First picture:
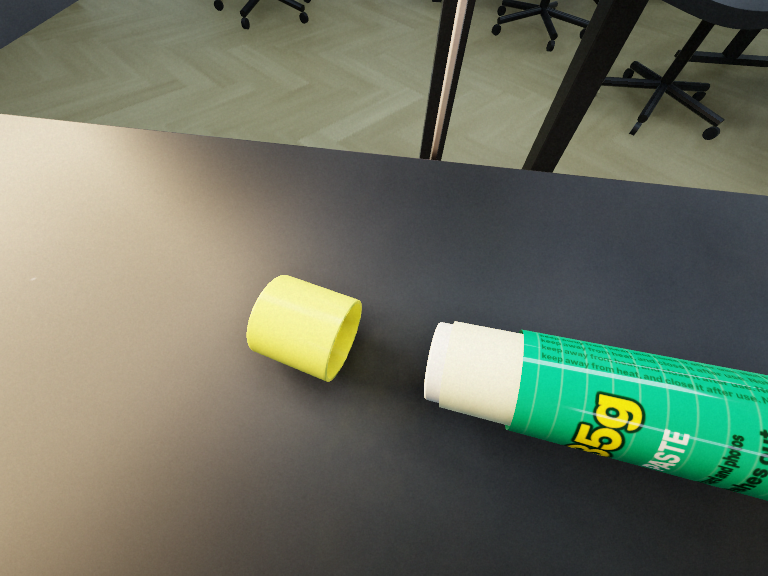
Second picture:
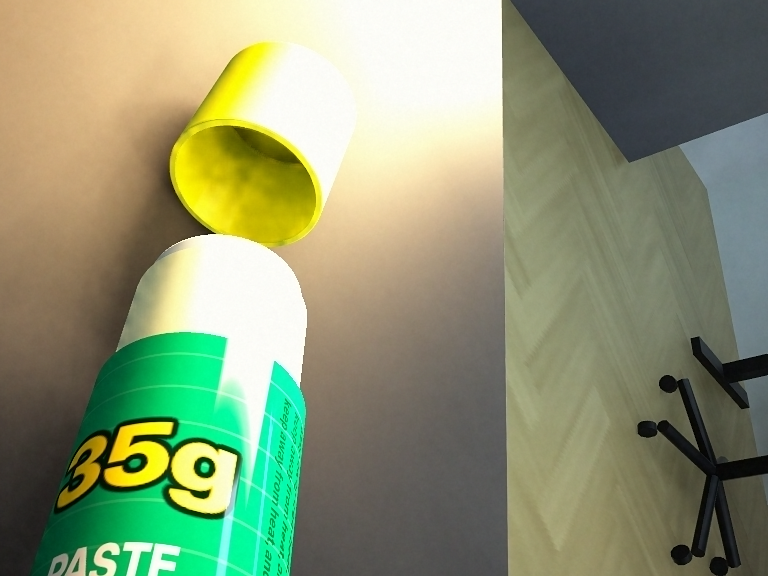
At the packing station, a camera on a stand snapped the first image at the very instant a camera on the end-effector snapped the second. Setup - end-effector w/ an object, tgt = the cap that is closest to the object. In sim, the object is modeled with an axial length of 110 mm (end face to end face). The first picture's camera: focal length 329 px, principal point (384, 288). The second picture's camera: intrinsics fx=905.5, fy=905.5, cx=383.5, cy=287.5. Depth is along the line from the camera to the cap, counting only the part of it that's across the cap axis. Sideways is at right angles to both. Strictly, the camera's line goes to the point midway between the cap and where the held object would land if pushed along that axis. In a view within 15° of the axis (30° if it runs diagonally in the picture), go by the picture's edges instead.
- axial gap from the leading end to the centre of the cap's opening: 30.4 mm
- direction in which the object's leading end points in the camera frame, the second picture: [0.01, -0.66, 0.75]
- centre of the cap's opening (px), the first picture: (345, 340)
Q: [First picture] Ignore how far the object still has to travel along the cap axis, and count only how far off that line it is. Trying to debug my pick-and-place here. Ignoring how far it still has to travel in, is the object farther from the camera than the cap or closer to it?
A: Closer
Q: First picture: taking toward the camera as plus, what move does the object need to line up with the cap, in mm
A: -6.3 mm
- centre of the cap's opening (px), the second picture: (245, 187)
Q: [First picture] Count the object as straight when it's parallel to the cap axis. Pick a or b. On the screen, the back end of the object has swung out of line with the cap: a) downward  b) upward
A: b
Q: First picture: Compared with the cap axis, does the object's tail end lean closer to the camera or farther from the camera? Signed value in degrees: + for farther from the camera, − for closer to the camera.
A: -9
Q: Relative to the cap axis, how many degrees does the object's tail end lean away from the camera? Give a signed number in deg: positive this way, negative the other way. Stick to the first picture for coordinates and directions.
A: -9
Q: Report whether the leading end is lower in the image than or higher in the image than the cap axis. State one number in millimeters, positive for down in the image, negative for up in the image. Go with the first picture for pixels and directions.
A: -4.2
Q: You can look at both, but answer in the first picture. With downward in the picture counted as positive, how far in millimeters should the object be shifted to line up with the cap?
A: +4.2 mm
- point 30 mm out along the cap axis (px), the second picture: (188, 297)
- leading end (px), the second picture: (225, 292)
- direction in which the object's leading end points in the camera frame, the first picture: [-0.94, -0.16, 0.29]
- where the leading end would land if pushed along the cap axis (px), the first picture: (345, 327)
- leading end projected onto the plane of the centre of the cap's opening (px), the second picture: (279, 180)
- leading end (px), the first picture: (432, 359)
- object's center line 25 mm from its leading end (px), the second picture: (200, 409)
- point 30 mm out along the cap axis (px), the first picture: (426, 371)
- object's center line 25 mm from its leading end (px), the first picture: (514, 378)
